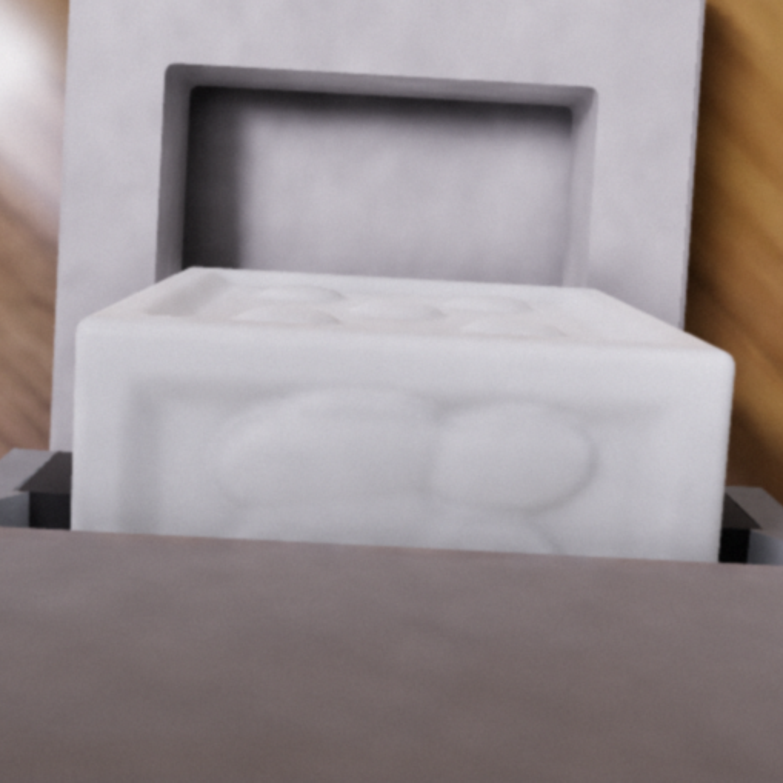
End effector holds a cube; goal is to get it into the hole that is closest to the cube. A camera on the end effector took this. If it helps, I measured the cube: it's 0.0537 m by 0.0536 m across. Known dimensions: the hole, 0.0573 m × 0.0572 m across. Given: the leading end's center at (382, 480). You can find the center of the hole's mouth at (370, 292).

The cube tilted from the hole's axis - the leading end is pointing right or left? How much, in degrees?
0.4 deg left
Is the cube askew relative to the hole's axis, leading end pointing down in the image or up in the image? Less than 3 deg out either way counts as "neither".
Up
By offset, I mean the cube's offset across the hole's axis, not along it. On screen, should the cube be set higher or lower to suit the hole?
higher
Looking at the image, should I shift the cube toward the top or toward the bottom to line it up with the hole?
Shift it toward the top of the image.
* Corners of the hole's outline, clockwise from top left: (165, 62), (599, 87), (572, 518), (144, 494)
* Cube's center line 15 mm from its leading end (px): (383, 515)
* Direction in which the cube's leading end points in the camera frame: [-0.01, -0.10, 0.99]
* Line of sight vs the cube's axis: 15.6 deg
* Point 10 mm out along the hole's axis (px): (369, 295)
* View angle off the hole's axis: 2.2 deg
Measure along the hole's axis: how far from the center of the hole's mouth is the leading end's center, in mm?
Can't tell exactly from nearly end-on: roughly 0 to 7 mm. A look from the side would settle it.
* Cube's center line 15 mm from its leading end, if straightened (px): (383, 507)
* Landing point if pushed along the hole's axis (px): (382, 477)
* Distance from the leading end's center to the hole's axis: 24.7 mm
